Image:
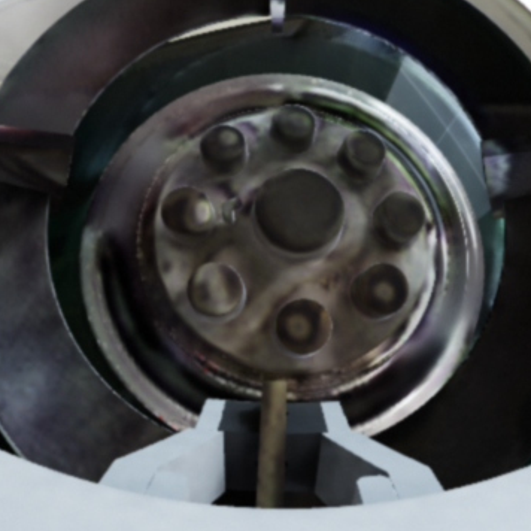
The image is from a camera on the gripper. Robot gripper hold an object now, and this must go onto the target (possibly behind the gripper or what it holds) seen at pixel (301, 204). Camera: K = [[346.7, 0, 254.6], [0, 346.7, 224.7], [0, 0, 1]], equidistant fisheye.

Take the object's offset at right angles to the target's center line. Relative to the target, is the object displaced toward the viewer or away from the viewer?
Toward the viewer
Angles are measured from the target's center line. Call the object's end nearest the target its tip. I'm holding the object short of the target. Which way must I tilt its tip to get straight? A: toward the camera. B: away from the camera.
A
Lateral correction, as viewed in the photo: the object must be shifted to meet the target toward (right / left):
Right
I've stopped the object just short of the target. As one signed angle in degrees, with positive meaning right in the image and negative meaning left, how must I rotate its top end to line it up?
2°
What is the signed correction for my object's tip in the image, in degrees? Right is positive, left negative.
-2°
